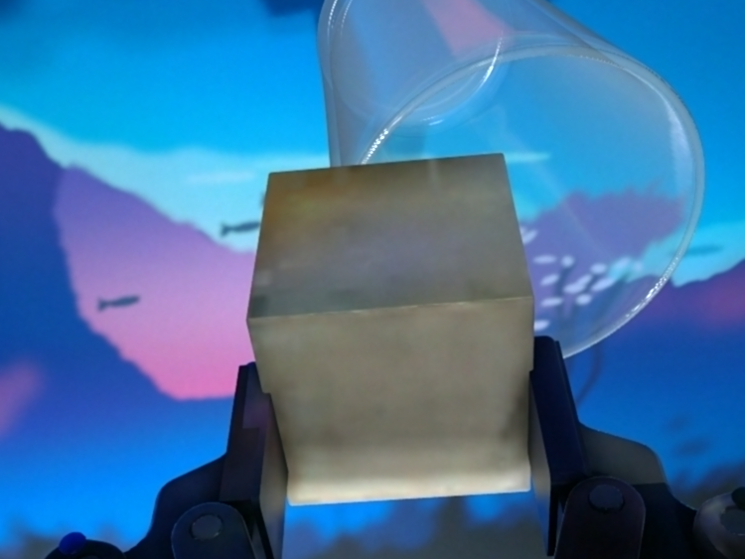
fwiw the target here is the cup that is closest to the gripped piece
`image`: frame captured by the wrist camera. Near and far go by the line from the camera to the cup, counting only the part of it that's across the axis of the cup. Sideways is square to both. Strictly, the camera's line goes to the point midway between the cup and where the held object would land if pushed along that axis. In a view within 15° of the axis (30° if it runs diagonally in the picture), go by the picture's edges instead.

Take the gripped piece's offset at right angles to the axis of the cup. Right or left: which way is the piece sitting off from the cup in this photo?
left

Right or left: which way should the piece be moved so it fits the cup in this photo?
right

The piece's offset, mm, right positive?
-30.0 mm

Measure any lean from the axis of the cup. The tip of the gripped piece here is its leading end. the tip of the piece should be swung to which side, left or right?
left

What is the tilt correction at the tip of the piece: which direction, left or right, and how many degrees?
Left, 10°

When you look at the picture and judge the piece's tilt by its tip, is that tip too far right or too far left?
The tip is too far right.
